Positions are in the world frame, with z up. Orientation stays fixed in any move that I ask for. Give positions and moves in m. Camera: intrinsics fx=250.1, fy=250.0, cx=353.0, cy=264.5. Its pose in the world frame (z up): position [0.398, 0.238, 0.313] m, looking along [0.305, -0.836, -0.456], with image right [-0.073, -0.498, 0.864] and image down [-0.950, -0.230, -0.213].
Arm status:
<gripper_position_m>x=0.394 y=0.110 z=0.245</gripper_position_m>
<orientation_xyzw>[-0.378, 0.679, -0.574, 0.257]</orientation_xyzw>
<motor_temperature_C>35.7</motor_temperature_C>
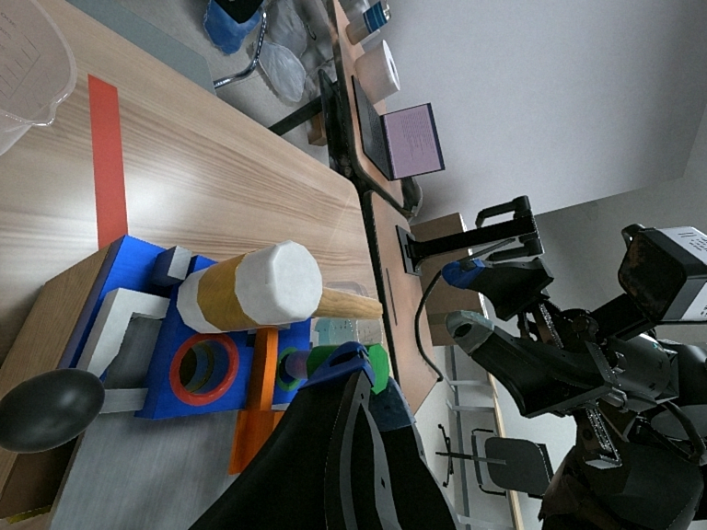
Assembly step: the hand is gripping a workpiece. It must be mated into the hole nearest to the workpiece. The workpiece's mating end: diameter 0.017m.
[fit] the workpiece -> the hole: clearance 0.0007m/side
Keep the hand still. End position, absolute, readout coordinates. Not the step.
x=0.394 y=0.110 z=0.245
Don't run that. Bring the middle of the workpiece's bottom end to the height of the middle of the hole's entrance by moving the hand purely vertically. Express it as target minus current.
x=0.000 y=0.000 z=-0.005
